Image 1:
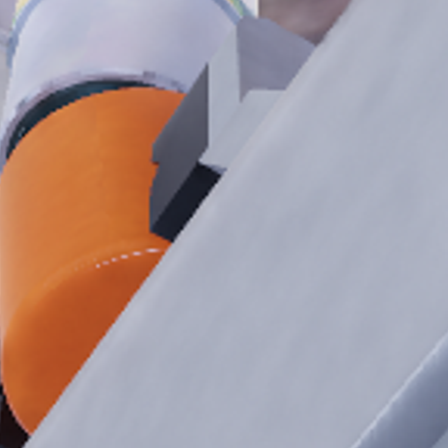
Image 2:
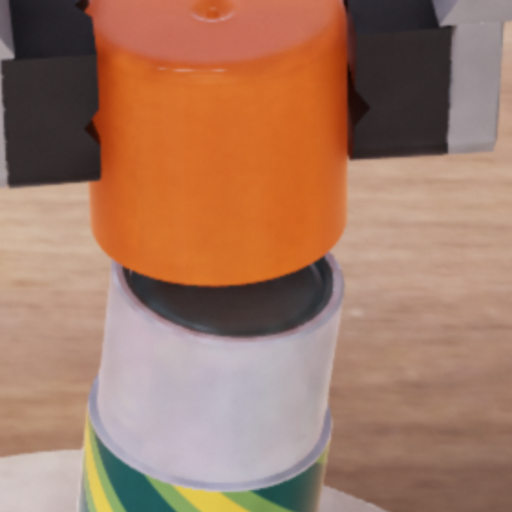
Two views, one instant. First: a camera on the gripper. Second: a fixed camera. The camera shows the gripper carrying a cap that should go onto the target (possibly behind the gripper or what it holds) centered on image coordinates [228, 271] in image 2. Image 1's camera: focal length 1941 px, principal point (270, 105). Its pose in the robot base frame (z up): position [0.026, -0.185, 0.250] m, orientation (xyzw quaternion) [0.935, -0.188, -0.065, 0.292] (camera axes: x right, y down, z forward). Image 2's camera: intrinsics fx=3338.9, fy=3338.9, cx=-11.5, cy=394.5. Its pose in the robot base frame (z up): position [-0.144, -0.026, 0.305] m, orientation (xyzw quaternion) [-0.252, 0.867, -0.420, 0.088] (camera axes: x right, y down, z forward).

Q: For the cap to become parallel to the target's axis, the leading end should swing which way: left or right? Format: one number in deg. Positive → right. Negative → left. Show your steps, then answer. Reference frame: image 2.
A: Leading end at (218, 218)
20 mm back along its center line: (213, 46)
If it were straight, that would be at (239, 56)
The difference has a component of 26.3 px left
At about 10.03 px/mm, that's 26.3 / 10.03 = 2.6 mm
Its tail end leans asin(2.6 / 20) = 7° that way, so its leading end points right
So: -7
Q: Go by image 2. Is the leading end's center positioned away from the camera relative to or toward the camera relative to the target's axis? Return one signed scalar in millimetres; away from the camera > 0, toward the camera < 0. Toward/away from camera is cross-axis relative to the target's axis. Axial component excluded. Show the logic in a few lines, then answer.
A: Image 2: leading end at (218, 218), target at (228, 271)
Image 1: leading end at (134, 205), target at (118, 172)
Let g be the gap along the axis, d the offset away from image 2's camera, and s the offset to the right in image 2
s ≈ -1.7 mm
In image 2 it looks 5.4 mm out along the axis: 0.8 g + 0.6 d = 5.4
In image 1 it looks 1.9 mm across the axis (right is positive): 0.82 d - 0.58 s = 1.9
Solving: g = 5.9 mm, d = 1.1 mm
So: 1.1
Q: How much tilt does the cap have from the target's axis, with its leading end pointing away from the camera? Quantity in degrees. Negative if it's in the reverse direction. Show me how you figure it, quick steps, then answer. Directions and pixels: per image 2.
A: Leading end at (218, 218)
20 mm back along its center line: (213, 46)
If it were straight, that would be at (239, 56)
The difference has a component of 8.4 px away from the camera
At about 5.47 px/mm, that's 8.4 / 5.47 = 1.5 mm
Its tail end leans asin(1.5 / 20) = 4° that way, so its leading end points toward the camera
So: -4
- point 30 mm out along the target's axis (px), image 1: (91, 383)
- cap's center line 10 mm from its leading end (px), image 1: (143, 268)
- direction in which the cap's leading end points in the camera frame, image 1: [-0.13, -0.53, 0.84]
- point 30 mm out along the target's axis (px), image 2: (260, 28)
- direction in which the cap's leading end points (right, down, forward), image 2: [0.06, 0.83, 0.56]
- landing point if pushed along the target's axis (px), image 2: (212, 263)
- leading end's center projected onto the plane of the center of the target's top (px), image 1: (138, 169)
